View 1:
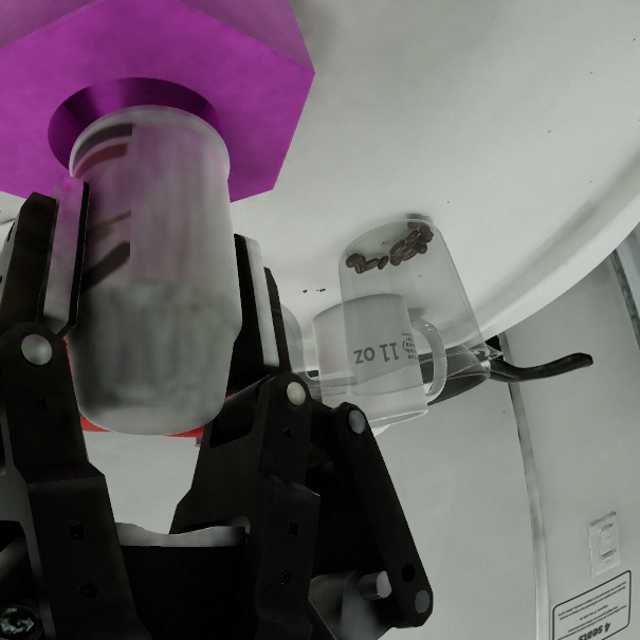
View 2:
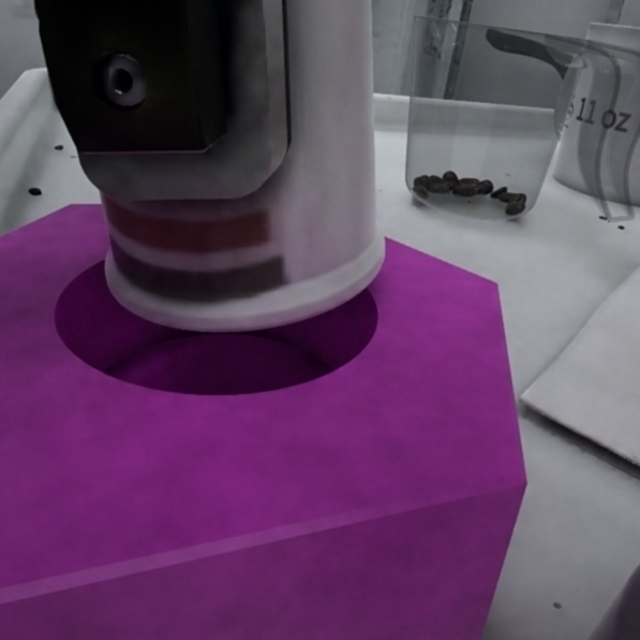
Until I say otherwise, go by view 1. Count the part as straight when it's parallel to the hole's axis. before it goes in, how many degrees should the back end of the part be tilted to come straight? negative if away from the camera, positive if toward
-9°
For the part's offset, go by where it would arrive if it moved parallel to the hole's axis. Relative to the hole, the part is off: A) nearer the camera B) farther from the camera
B
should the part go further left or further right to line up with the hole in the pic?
further left
